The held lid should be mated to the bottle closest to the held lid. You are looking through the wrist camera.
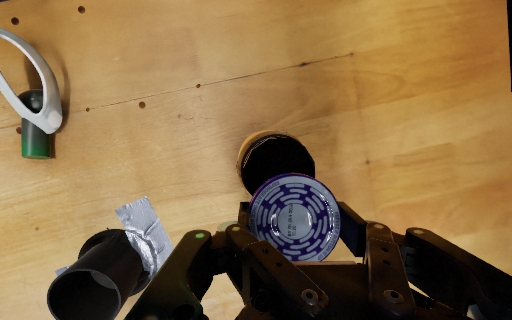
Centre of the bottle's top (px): [280, 174]
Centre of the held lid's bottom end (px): [292, 218]
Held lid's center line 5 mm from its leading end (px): [294, 220]
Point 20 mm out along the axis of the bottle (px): [285, 179]

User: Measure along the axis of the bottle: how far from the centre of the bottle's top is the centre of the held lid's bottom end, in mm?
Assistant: Can't tell exactly from nearly end-on: about 12 to 30 mm. A side view would settle it.
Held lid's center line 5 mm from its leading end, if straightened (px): [294, 221]
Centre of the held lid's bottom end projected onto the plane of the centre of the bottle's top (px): [286, 207]
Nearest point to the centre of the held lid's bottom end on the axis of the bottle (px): [285, 180]

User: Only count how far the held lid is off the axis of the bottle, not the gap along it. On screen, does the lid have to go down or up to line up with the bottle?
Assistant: Up

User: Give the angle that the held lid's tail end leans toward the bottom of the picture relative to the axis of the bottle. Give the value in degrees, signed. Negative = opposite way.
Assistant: -10.1

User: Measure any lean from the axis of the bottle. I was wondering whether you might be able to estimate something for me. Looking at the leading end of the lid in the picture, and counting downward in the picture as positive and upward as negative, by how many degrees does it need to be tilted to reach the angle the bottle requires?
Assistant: -10.1°
